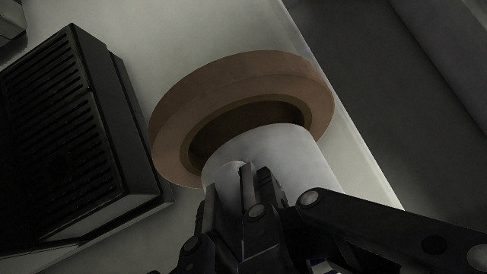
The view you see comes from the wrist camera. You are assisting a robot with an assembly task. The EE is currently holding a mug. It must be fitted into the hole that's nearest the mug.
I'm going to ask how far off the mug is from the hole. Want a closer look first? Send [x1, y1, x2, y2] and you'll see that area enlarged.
[100, 50, 310, 260]
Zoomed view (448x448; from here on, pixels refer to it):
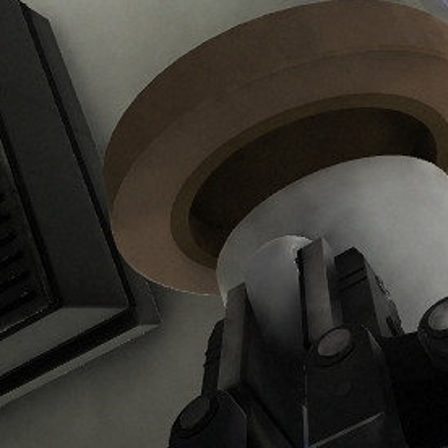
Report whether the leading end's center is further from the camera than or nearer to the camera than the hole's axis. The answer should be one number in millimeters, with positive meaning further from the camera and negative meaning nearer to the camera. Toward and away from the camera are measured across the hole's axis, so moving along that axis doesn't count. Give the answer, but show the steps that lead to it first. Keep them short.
Leading end at (332, 228), hole at (316, 197)
Gap along the axis ≈ 8.7 mm
Pushed straight in, it lands at (324, 207)
Its miss has a component of 12.2 px further from the camera
Scale that way ≈ 1.55 px/mm
Offset = 12.2 / 1.55 = 7.9 mm
So: 7.9
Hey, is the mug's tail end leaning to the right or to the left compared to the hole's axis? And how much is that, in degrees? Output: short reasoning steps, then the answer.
Leading end at (332, 228)
10 mm back along its center line: (344, 254)
If it were straight, that would be at (343, 255)
The difference has a component of 1.2 px to the right
At about 3.17 px/mm, that's 1.2 / 3.17 = 0.4 mm
Its tail end leans asin(0.4 / 10) = 2° that way, so its leading end points to the left
So: right, 2 deg
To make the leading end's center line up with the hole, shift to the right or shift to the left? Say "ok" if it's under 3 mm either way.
ok
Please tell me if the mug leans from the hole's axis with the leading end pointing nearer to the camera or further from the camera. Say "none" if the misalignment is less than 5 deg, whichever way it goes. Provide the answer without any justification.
none
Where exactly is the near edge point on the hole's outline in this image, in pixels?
(287, 123)
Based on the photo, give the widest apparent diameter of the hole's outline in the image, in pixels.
262 px
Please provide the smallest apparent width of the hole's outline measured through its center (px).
135 px
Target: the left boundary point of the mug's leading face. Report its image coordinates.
(223, 275)
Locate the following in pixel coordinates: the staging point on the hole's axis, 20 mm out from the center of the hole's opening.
(337, 249)
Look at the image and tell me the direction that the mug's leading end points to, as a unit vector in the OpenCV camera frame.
[-0.34, -0.78, 0.52]
